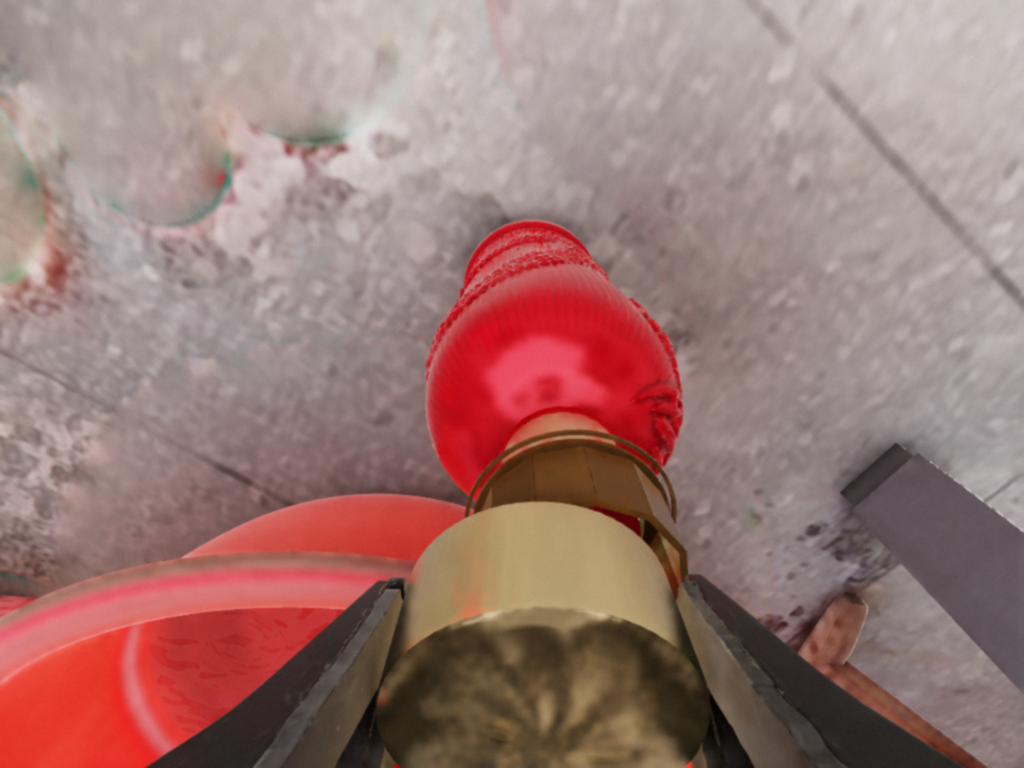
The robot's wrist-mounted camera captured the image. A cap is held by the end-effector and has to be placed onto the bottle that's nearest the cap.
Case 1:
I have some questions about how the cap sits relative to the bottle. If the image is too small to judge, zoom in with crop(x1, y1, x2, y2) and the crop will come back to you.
crop(320, 298, 790, 768)
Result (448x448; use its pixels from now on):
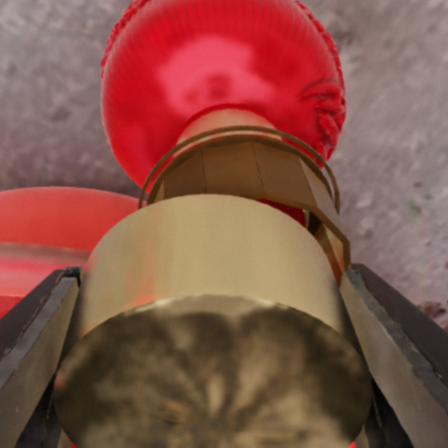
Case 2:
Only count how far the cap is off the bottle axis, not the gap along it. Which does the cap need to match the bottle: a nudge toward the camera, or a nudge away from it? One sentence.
It needs a nudge away from the camera.
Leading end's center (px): (207, 292)
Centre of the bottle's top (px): (250, 277)
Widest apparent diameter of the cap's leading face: 249 px
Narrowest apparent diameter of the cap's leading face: 182 px
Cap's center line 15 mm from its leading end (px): (209, 366)
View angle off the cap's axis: 48°
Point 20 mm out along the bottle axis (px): (266, 369)
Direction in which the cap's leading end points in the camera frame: [0.01, -0.42, 0.91]
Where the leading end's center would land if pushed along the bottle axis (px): (205, 271)
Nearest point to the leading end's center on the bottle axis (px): (253, 298)
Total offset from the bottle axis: 9.2 mm
